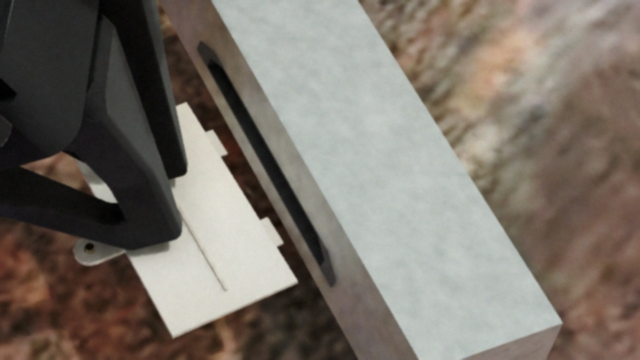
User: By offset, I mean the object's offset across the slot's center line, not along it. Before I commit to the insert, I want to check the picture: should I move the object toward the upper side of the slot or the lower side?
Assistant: Move it toward the upper side in the picture.
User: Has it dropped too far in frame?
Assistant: Yes
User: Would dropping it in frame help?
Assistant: No
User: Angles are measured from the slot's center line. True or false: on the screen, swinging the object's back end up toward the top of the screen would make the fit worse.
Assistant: False
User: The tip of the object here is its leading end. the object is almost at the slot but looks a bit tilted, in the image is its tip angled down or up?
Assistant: its tip is angled up.
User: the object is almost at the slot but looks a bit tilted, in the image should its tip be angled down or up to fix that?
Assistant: its tip should be angled down.
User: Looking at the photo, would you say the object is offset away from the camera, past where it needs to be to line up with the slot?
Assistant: Yes
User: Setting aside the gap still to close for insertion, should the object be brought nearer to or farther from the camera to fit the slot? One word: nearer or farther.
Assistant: nearer
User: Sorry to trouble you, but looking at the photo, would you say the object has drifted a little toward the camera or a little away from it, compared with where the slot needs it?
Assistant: away
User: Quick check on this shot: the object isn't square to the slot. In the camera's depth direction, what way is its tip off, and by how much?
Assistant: Toward the camera, 13.0°
